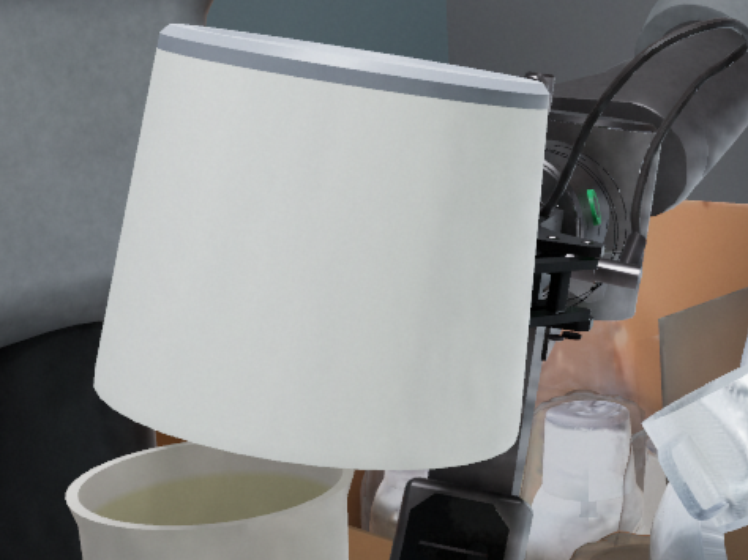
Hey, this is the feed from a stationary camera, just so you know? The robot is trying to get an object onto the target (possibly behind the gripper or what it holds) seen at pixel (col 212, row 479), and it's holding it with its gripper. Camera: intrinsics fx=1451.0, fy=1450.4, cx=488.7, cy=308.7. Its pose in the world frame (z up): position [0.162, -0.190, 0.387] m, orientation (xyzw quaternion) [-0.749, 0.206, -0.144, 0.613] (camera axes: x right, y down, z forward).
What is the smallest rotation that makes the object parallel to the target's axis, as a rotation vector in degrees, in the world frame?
[-4, -10, 0]

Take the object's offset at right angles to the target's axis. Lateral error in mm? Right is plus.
22.2 mm

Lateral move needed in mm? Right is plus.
-22.2 mm

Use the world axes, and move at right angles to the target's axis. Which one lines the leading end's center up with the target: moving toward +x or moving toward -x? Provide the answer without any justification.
-x

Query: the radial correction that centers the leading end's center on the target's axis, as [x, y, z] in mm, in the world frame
[-19.8, 10.8, 0.0]

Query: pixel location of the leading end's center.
(310, 401)

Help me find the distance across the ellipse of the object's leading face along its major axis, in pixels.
427

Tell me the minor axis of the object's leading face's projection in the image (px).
112

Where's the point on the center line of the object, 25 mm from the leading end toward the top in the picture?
(326, 288)

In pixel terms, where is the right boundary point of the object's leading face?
(514, 423)

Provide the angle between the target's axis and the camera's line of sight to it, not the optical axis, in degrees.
72

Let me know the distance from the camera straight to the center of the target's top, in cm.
32.5 cm

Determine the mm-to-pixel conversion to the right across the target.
4.7

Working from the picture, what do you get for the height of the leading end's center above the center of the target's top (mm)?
16.8

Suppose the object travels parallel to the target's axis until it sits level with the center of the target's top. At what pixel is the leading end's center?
(315, 475)
